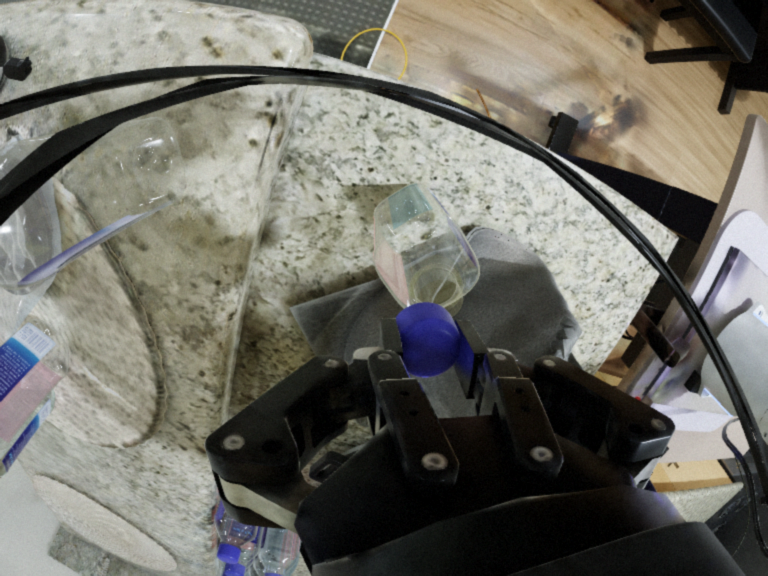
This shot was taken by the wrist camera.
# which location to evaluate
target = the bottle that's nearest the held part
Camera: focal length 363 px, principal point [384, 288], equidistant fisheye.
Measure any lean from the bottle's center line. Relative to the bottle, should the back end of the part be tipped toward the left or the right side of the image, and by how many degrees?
Toward the left side, 3 degrees
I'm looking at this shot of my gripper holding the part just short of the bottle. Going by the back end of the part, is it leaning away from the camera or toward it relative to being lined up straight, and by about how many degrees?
Toward the camera, 3°
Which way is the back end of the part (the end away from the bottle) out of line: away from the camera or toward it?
Toward it
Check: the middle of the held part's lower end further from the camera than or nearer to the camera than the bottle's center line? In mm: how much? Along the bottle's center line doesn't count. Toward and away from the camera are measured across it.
0.6 mm further
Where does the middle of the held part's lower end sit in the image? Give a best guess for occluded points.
[422, 331]
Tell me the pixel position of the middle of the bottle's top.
[440, 301]
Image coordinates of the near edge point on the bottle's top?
[435, 280]
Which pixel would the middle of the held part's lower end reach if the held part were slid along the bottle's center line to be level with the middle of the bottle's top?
[418, 308]
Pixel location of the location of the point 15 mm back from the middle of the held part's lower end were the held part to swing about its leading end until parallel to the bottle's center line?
[426, 349]
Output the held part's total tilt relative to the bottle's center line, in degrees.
5
